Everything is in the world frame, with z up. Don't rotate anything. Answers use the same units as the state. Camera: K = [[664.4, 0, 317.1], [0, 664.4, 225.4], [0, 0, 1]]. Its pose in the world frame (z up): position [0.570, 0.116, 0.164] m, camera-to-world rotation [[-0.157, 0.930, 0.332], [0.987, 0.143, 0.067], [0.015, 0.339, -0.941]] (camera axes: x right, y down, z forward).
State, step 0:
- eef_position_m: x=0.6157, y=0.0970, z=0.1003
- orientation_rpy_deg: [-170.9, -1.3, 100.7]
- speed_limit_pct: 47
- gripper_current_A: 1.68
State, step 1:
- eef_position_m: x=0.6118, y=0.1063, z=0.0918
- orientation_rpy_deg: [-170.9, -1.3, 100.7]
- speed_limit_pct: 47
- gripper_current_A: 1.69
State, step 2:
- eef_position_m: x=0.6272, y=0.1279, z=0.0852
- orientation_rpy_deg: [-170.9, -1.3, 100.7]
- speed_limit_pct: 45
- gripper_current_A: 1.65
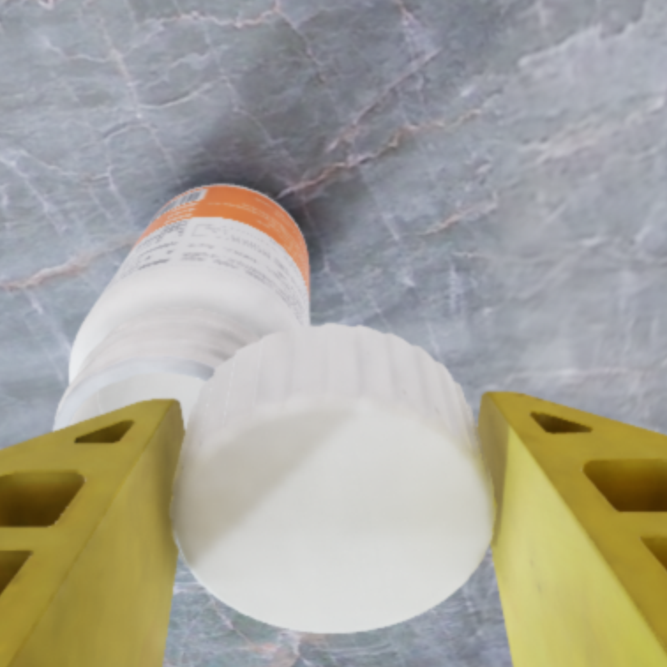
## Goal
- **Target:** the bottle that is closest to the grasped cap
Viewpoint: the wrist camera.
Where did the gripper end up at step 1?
x=0.6118, y=0.1063, z=0.0918
